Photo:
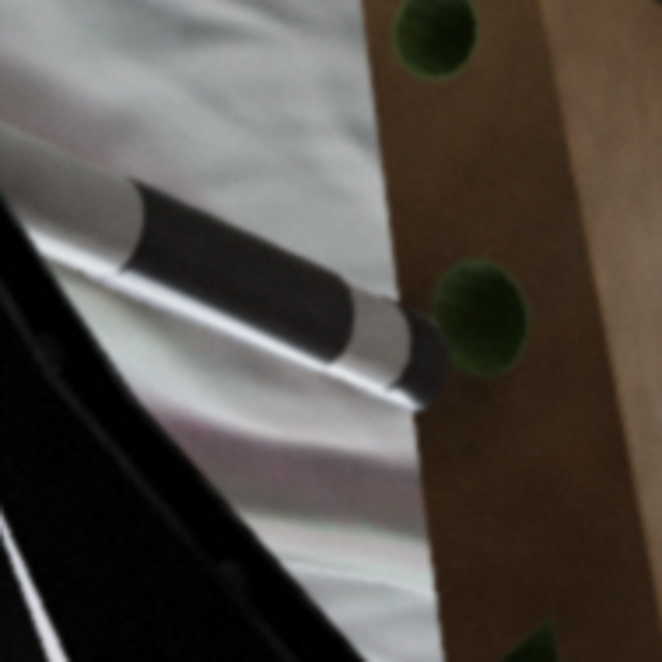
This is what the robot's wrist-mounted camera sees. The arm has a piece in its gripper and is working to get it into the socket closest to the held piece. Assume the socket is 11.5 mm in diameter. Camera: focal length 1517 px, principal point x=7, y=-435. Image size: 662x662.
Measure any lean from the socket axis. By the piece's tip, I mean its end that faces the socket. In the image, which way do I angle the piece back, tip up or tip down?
Tip up

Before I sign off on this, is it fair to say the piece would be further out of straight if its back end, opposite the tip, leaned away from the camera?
Yes

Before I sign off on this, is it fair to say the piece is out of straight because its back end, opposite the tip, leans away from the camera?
Yes

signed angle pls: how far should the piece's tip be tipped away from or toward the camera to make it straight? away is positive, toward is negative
+9°

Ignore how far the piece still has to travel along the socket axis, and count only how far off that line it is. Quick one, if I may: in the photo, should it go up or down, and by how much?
Up, 6.3 mm

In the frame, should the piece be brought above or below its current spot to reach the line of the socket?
Above
